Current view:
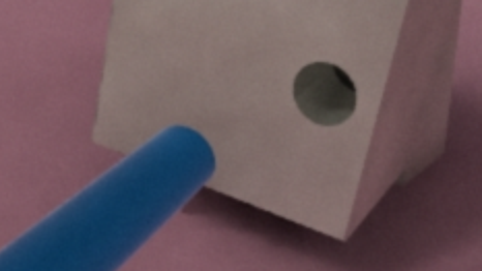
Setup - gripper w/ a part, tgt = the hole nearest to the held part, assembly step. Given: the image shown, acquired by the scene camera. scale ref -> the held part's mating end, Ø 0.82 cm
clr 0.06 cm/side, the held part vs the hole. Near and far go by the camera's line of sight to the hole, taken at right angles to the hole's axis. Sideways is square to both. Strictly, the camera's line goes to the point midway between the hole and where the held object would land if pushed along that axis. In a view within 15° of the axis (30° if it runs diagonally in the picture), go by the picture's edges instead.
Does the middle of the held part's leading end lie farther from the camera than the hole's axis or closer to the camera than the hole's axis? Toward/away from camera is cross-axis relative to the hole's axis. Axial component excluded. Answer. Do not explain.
farther
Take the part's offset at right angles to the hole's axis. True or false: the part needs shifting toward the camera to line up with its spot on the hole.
True
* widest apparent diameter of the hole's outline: 68 px
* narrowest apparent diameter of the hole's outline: 59 px
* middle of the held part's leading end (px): (187, 153)
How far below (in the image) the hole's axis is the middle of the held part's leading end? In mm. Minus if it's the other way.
-4.7
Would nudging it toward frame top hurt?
Yes
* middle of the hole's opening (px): (324, 94)
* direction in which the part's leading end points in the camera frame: [0.24, -0.38, 0.89]
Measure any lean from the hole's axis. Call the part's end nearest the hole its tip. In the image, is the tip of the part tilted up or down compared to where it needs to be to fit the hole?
up
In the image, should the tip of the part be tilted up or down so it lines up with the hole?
down
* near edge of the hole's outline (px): (348, 75)
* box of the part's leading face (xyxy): [156, 122, 218, 183]
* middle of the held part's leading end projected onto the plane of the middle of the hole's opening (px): (287, 79)
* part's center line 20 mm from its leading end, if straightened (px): (84, 229)
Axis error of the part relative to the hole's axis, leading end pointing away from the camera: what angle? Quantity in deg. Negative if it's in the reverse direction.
-3
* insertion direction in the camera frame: [0.24, -0.32, 0.92]
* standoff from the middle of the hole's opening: 27.6 mm
